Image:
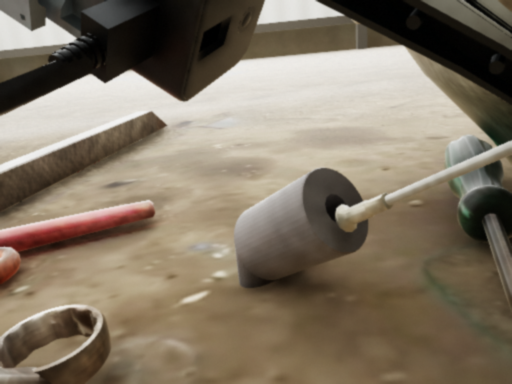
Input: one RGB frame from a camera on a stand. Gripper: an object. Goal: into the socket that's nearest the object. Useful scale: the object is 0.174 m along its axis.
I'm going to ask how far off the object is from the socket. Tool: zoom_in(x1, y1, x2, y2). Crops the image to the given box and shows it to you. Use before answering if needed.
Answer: zoom_in(300, 160, 400, 260)
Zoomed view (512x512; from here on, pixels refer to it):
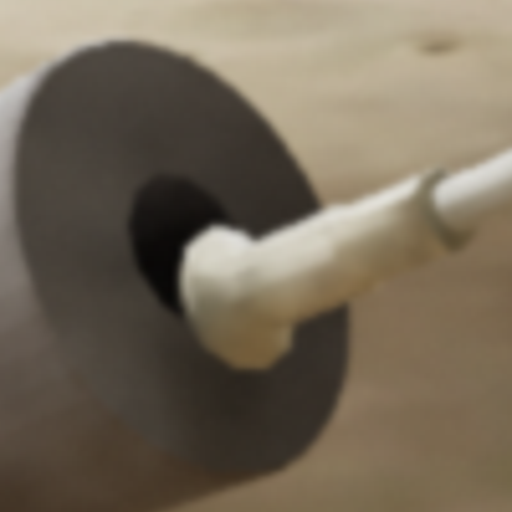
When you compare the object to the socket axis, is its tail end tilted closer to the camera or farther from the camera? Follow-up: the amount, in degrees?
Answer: farther, 1 deg
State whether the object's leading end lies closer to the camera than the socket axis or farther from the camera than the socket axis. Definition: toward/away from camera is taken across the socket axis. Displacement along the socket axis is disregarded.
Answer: closer
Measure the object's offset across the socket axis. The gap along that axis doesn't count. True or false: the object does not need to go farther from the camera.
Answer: False
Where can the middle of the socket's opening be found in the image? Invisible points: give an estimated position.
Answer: [189, 250]
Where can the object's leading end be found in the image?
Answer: [215, 308]
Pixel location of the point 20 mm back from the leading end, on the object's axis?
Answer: [471, 198]
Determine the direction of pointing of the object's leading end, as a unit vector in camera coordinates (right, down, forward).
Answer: [-0.58, 0.36, 0.73]
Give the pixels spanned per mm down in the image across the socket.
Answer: 15.5
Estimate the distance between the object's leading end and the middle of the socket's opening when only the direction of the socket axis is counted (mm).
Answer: 2 mm
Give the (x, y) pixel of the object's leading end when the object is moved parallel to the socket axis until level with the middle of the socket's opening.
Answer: [195, 316]
